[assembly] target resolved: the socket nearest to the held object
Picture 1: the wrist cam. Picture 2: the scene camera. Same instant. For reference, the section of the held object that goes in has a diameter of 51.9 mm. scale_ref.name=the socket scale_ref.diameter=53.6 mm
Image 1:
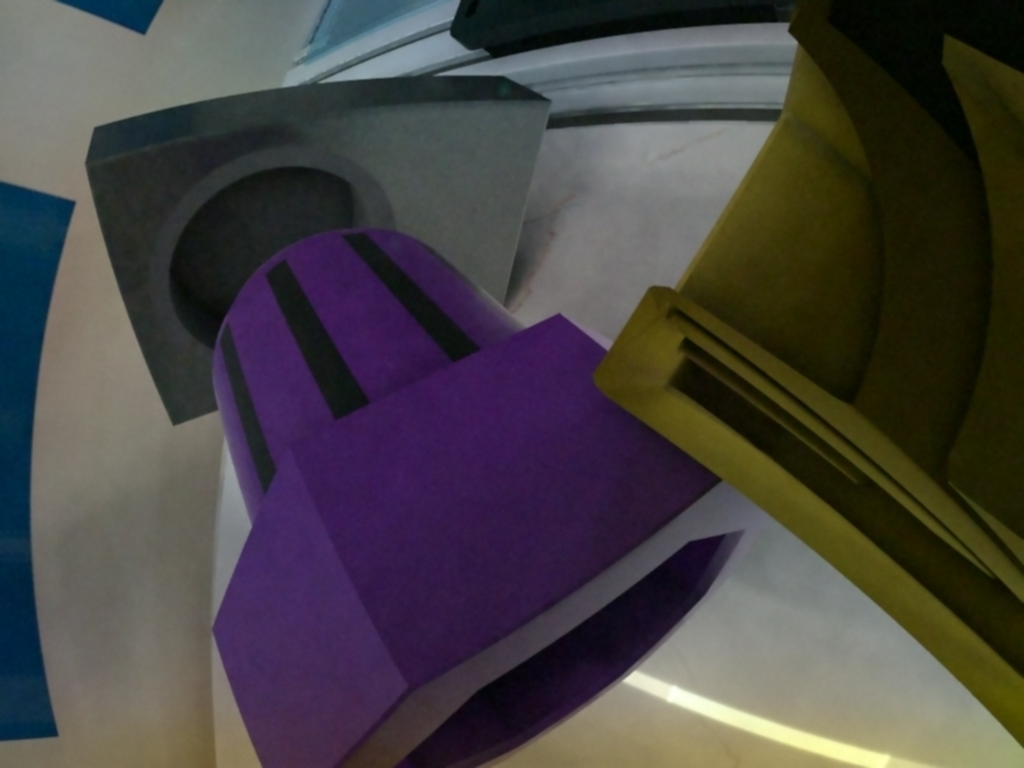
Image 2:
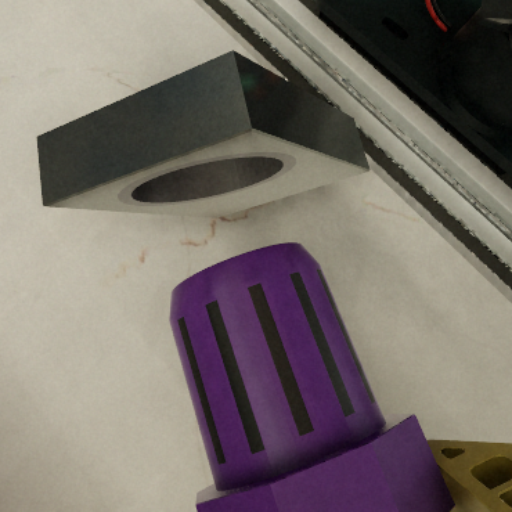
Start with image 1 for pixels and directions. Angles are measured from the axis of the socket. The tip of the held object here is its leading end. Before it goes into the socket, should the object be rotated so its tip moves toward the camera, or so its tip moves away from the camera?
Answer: It should be rotated so its tip moves toward the camera.
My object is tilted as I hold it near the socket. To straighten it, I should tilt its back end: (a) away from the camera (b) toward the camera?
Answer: a
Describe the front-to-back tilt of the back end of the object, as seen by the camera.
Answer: Leaning toward the camera
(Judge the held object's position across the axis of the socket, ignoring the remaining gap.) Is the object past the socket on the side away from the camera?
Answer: No
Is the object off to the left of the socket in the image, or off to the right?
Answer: It's off to the right.
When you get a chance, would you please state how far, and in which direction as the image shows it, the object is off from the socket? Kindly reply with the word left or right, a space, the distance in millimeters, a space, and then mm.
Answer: right 4 mm
